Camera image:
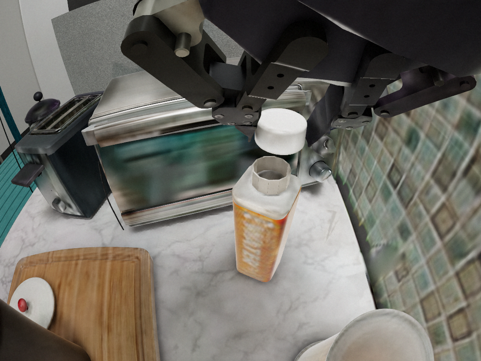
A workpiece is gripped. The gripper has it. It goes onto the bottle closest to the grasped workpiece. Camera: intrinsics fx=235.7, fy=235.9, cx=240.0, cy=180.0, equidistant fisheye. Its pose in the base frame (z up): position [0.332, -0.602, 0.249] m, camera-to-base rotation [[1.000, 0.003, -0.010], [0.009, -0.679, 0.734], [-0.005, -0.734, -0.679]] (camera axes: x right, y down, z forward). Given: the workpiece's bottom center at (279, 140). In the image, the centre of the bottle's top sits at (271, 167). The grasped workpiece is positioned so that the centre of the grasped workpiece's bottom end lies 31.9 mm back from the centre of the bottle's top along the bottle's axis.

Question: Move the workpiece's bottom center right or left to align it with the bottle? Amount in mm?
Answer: 4 mm left
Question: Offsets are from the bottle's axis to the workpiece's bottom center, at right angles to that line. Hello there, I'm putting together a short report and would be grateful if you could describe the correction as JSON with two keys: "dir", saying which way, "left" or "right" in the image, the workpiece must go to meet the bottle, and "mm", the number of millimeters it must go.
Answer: {"dir": "left", "mm": 4}
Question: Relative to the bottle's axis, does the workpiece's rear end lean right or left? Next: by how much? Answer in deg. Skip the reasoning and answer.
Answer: 1 deg right
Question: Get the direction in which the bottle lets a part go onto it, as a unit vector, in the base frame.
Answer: [0.00, 0.00, -1.00]
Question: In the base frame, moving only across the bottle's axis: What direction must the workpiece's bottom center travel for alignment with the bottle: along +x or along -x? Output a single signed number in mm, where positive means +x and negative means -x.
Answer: -4
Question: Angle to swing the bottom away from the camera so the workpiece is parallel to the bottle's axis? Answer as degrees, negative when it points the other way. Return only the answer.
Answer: 0
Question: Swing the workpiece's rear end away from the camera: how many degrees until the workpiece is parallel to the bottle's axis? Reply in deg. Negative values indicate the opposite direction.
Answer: 0
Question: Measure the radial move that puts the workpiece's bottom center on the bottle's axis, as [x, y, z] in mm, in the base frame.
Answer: [-4.0, 2.6, 0.0]
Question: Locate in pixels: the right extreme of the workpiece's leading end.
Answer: (304, 143)
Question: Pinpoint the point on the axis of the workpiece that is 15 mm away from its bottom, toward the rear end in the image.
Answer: (281, 125)
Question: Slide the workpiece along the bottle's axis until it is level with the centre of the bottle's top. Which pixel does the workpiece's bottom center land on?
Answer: (276, 169)
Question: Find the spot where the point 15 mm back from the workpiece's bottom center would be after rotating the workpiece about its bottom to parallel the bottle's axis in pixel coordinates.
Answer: (281, 125)
